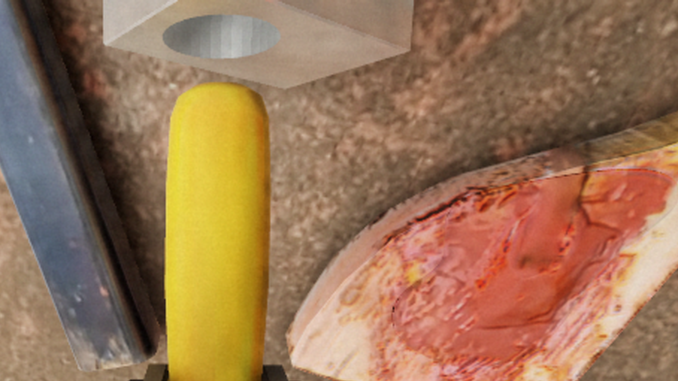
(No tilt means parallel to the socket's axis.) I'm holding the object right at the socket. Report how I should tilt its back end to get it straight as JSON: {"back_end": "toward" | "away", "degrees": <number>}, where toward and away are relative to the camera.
{"back_end": "toward", "degrees": 3}
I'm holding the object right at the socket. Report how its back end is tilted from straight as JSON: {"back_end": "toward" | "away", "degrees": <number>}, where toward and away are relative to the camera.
{"back_end": "away", "degrees": 3}
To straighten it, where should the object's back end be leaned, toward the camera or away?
It should be leaned toward the camera.
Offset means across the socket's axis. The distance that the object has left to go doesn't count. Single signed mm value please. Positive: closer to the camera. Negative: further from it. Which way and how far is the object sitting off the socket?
-2.4
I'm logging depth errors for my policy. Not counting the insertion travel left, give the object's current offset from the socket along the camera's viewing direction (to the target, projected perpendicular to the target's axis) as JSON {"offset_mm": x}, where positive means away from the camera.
{"offset_mm": 2.4}
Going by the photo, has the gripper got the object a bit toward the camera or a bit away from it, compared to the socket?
A bit away from the camera, 2.4 mm.
